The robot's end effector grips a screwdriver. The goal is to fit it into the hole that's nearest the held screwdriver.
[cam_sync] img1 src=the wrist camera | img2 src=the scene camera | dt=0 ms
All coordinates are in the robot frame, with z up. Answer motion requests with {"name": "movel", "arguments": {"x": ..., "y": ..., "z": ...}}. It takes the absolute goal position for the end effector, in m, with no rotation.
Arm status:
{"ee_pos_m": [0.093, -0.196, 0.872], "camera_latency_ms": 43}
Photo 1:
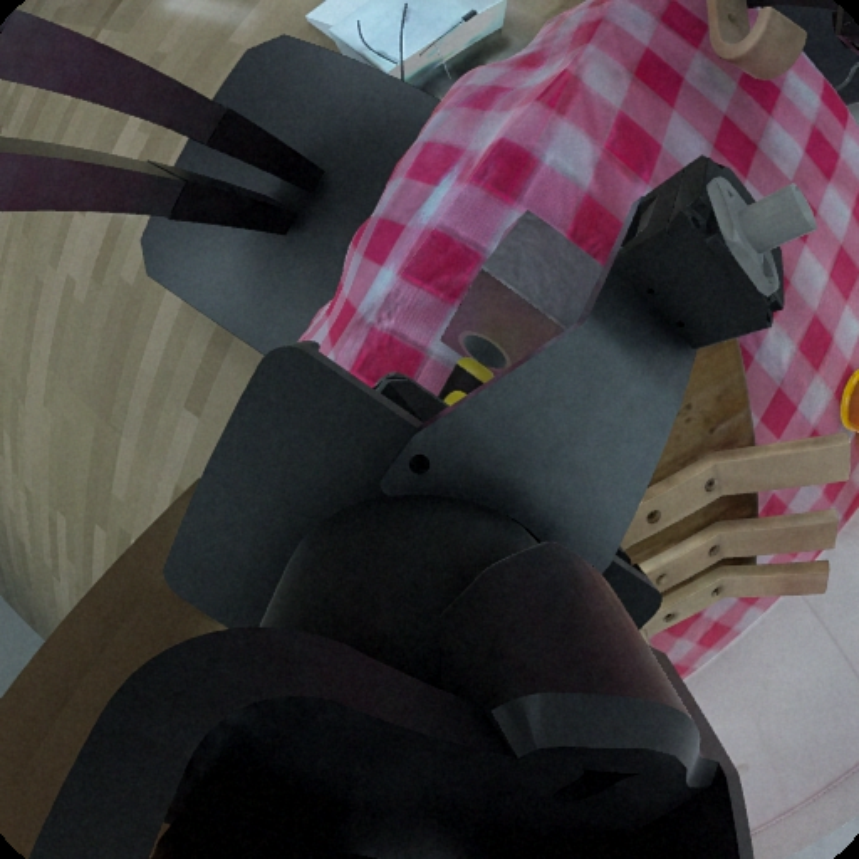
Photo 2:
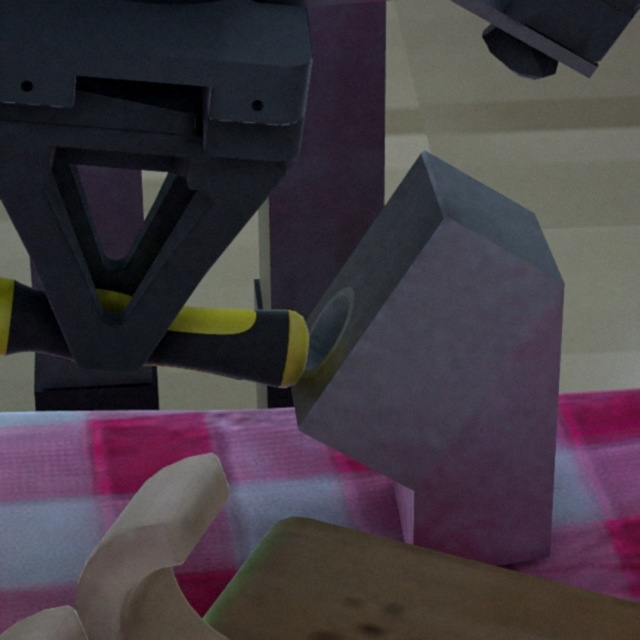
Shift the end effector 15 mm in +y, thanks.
{"name": "movel", "arguments": {"x": 0.093, "y": -0.181, "z": 0.872}}

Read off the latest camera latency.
43 ms
